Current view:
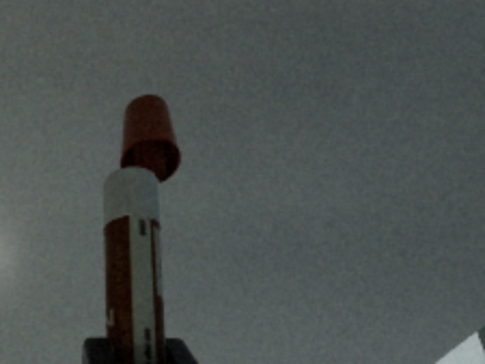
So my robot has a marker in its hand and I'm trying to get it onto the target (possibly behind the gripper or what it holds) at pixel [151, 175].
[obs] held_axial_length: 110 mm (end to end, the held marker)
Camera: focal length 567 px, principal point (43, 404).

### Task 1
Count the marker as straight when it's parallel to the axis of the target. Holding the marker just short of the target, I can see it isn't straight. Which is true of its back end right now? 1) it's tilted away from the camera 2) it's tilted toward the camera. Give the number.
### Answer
1
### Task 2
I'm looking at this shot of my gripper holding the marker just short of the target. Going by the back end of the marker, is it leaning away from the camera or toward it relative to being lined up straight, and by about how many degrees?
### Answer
Away from the camera, 11°
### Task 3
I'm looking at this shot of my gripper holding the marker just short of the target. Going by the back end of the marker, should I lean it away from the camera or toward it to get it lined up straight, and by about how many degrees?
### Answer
Toward the camera, 11°
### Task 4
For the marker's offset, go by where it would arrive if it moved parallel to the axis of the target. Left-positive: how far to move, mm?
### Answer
-6.8 mm
